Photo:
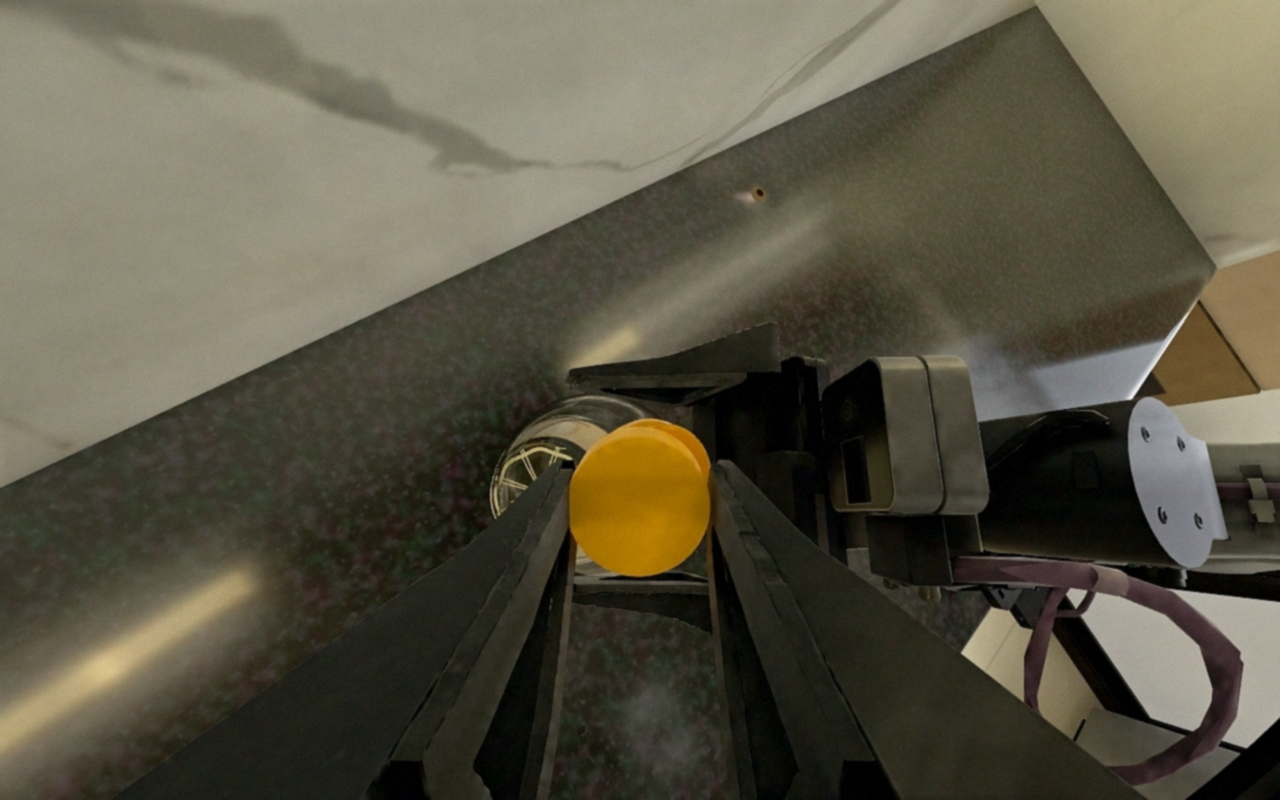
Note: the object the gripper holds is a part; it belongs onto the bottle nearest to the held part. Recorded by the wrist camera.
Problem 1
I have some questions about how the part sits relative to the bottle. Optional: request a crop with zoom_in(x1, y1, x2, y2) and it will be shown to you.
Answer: zoom_in(450, 350, 750, 650)
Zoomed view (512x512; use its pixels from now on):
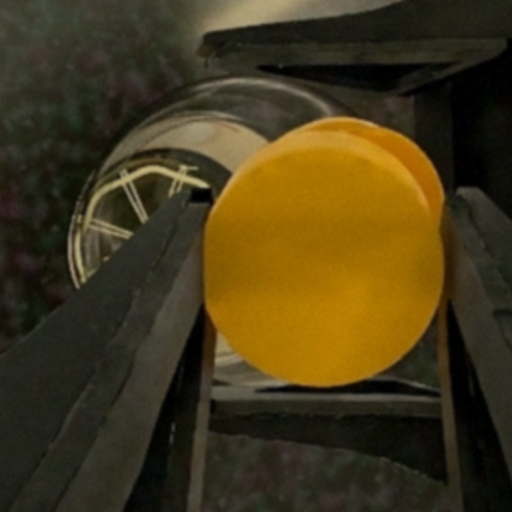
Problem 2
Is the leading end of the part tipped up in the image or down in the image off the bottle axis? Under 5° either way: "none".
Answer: up
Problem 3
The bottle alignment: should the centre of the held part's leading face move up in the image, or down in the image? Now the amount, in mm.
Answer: up, 3.7 mm
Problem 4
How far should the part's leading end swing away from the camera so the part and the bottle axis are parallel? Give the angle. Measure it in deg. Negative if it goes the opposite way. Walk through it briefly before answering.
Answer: Leading end at [322, 240]
10 mm back along its center line: [321, 263]
If it were straight, that would be at [349, 238]
The difference has a component of 28.8 px closer to the camera
At about 7.95 px/mm, that's 28.8 / 7.95 = 3.6 mm
Its back end leans asin(3.6 / 10) = 21° that way, so its leading end points farther from the camera
Answer: -21
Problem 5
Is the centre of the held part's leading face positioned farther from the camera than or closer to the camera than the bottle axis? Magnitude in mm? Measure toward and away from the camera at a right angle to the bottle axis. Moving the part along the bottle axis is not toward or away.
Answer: closer, 13.0 mm
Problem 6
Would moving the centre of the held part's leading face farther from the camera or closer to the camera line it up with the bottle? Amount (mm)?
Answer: farther, 13.0 mm
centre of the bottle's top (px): [373, 206]
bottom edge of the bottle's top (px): [386, 290]
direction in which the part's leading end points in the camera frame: [0.01, -0.07, 1.00]
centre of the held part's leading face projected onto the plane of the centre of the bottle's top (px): [295, 243]
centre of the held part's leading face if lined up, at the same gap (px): [407, 199]
